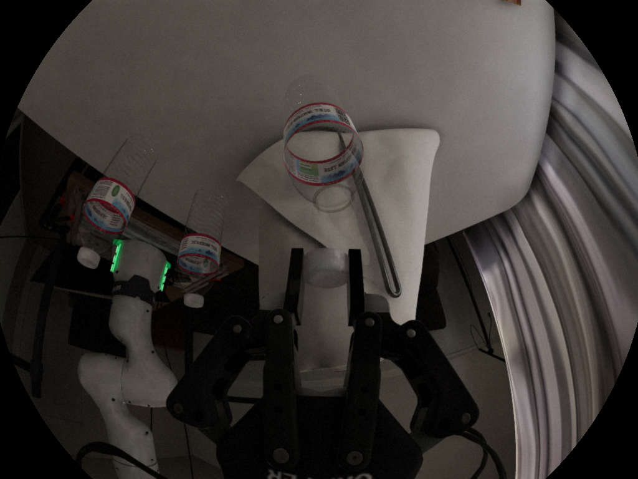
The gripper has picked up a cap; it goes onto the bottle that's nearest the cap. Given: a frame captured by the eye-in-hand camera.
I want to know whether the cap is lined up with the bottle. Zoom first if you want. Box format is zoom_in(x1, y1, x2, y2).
zoom_in(250, 150, 400, 300)
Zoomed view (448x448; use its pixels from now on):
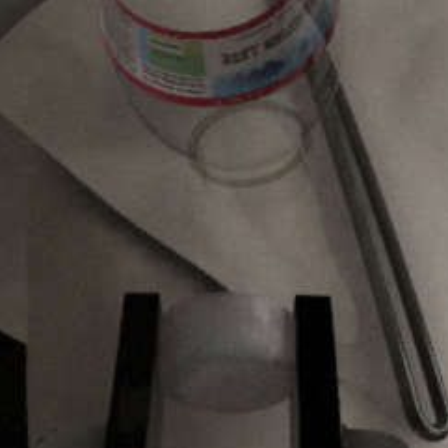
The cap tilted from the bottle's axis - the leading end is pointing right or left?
Right
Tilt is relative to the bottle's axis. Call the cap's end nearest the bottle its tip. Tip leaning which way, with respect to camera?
Away from the camera.
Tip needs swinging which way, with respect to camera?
Toward the camera.
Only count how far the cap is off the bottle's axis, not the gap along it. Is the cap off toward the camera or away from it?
away
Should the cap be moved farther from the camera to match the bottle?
No
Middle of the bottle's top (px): (257, 183)
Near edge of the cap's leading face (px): (218, 290)
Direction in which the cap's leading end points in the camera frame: [0.03, -0.80, 0.61]
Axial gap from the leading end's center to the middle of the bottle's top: 29.6 mm
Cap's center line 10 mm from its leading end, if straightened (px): (234, 379)
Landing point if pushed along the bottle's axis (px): (209, 212)
